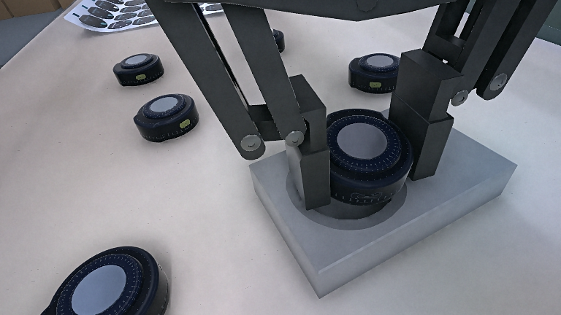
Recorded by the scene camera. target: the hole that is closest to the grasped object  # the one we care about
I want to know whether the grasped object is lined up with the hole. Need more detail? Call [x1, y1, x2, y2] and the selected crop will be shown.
[260, 95, 480, 315]
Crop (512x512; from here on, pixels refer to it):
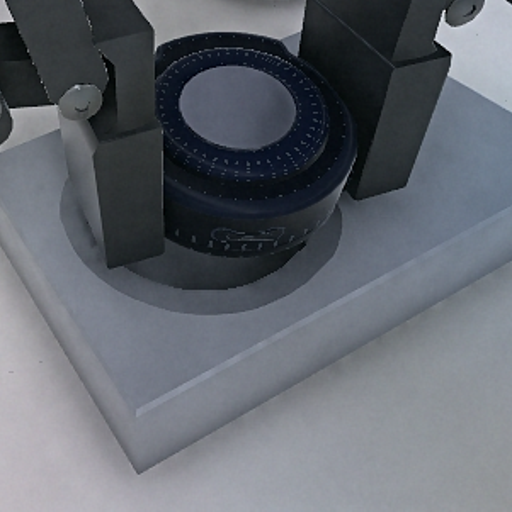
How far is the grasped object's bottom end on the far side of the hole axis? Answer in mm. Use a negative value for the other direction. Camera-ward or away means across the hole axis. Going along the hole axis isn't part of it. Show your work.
Lower end at (223, 160), hole at (194, 195)
Gap along the axis ≈ 4.9 mm
Pushed straight in, it lands at (221, 185)
Its miss has a component of 11.9 px further from the camera
Scale that way ≈ 5.07 px/mm
Offset = 11.9 / 5.07 = 2.3 mm
Answer: +2.3
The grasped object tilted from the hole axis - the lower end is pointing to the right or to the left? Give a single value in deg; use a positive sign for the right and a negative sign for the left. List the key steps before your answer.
Lower end at (223, 160)
10 mm back along its center line: (233, 111)
If it were straight, that would be at (228, 103)
The difference has a component of 5.2 px to the right
At about 8.21 px/mm, that's 5.2 / 8.21 = 0.6 mm
Its tail end leans asin(0.6 / 10) = 3° that way, so its lower end points to the left
Answer: -3
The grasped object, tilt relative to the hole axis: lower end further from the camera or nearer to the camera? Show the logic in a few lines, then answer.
Lower end at (223, 160)
10 mm back along its center line: (233, 111)
If it were straight, that would be at (228, 103)
The difference has a component of 7.2 px nearer to the camera
At about 4.96 px/mm, that's 7.2 / 4.96 = 1.5 mm
Its tail end leans asin(1.5 / 10) = 9° that way, so its lower end points further from the camera
Answer: further
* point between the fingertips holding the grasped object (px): (230, 166)
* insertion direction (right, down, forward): [0.10, 0.74, 0.66]
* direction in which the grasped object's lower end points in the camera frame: [0.07, 0.63, 0.77]
